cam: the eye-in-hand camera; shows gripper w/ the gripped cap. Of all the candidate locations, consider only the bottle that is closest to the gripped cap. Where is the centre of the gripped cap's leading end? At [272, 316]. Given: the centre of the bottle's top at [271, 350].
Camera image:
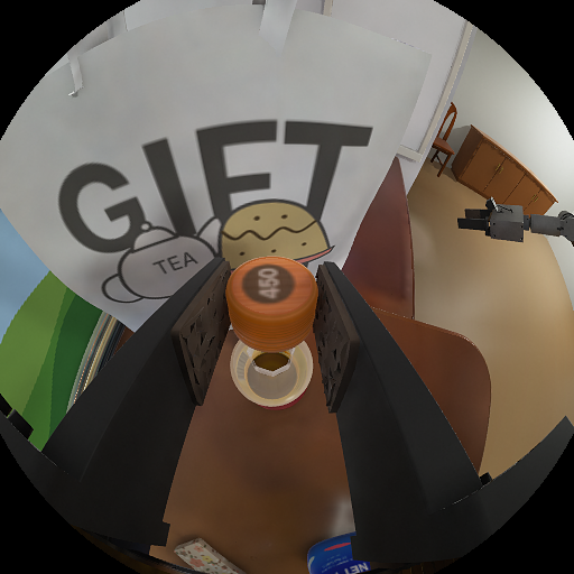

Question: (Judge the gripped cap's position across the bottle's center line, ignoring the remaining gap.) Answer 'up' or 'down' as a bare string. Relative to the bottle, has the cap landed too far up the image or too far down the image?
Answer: up

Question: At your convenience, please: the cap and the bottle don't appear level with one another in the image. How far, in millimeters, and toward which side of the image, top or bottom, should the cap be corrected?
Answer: Toward the bottom, 5.1 mm

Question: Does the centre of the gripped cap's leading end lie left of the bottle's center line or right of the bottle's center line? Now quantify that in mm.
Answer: Right, 0.5 mm

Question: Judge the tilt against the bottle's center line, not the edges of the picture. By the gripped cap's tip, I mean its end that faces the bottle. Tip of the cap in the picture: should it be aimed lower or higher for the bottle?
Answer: higher

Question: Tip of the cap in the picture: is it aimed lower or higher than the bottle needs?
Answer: lower
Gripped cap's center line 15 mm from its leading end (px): [271, 290]
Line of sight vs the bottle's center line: 12.0 degrees
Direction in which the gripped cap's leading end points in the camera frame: [-0.05, 0.69, 0.72]

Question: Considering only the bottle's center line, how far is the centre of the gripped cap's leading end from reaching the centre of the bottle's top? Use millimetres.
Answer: Hard to tell from nearly end-on: probably 36 to 49 mm. A look from the side would help.
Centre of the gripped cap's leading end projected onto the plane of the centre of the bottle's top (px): [272, 341]
